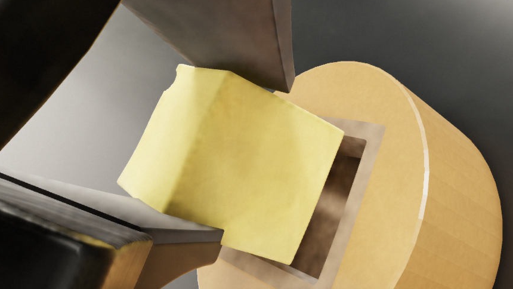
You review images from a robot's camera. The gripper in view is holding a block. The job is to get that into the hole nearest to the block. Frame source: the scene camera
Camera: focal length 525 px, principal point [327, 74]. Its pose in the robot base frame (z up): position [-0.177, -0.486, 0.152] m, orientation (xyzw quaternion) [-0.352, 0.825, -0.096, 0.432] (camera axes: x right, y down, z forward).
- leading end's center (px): [284, 181]
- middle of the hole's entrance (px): [294, 194]
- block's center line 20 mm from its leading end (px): [220, 154]
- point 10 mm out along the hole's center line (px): [267, 181]
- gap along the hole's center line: 4 mm
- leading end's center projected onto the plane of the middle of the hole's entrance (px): [295, 186]
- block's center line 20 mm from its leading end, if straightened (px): [225, 153]
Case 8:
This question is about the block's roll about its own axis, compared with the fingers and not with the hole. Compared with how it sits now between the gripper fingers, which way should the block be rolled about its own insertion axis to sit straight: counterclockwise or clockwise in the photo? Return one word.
counterclockwise
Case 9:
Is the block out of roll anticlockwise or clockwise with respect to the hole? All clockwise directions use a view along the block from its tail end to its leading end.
clockwise
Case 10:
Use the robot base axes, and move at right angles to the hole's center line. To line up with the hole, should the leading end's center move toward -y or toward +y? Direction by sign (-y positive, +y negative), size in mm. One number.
-1
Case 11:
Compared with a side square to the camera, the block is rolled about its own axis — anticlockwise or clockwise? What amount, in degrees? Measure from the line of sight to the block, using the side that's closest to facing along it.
0°
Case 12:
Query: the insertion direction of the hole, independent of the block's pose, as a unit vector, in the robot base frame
[0.00, 0.00, -1.00]
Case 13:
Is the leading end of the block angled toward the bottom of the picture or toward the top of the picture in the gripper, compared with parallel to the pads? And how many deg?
0°
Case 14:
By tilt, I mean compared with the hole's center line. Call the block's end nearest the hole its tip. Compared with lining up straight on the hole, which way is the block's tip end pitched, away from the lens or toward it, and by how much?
Toward the lens, 6°
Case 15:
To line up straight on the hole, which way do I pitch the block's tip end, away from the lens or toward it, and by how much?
Away from the lens, 6°
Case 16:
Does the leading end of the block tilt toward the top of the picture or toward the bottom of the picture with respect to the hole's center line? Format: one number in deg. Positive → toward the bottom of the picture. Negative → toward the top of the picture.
-2
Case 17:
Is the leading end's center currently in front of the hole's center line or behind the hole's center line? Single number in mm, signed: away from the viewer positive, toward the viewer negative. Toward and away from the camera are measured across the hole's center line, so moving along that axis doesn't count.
1
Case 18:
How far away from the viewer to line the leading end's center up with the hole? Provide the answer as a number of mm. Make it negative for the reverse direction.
-1
